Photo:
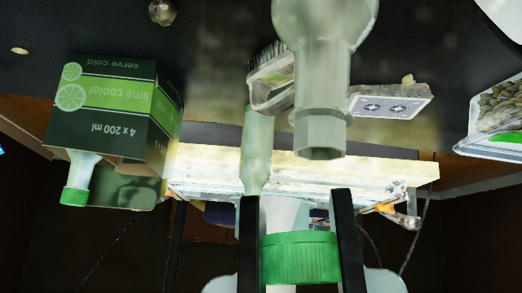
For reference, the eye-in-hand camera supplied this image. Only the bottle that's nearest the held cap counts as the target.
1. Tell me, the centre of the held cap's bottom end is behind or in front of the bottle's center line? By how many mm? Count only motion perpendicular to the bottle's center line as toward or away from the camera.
4 mm in front
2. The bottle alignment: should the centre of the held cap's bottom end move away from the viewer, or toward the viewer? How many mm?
4 mm away
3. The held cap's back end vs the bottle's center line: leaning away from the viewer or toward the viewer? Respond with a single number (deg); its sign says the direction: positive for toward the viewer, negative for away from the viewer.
4
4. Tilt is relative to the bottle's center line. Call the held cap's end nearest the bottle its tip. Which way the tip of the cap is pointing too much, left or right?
It points too much to the left.
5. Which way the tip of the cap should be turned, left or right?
It should be turned to the right.
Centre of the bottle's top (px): (319, 153)
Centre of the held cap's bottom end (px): (298, 235)
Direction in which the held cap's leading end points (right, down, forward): [-0.04, -0.93, 0.37]
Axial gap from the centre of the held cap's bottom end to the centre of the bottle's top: 32 mm
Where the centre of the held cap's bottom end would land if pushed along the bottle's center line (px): (302, 150)
